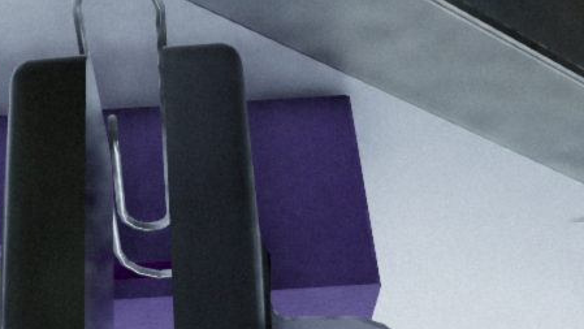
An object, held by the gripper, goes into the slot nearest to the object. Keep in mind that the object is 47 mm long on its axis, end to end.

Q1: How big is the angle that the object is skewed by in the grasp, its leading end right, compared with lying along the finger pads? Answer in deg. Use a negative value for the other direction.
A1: -1
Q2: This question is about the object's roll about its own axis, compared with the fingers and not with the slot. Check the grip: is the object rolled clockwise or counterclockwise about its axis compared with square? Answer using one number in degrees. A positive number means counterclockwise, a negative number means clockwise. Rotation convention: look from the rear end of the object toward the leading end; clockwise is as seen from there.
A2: -7
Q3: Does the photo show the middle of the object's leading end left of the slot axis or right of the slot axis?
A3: Right
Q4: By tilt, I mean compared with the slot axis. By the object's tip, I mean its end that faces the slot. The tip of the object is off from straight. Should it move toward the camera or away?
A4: away
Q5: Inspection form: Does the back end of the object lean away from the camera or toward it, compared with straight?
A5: The back end leans 11° away from the camera.
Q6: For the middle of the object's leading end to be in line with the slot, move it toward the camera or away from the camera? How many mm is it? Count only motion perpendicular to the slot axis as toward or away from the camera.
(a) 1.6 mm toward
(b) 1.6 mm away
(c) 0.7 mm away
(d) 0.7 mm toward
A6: b
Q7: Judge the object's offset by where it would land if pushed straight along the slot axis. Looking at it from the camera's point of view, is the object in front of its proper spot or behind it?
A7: front
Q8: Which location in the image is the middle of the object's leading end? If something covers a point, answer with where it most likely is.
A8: (158, 276)
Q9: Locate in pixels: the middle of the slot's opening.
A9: (139, 270)
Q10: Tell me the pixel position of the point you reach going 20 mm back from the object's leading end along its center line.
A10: (147, 167)
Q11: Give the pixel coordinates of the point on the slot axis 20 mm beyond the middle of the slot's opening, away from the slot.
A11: (127, 192)
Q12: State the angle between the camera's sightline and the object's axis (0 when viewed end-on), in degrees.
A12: 35
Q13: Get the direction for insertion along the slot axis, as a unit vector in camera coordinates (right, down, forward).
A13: [0.03, 0.58, 0.81]
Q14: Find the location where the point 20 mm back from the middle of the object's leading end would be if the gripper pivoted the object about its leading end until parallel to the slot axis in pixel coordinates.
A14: (148, 198)
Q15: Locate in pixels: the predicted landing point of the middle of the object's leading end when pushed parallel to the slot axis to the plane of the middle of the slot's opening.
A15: (159, 280)
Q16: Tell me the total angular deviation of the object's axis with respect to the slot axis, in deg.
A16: 11
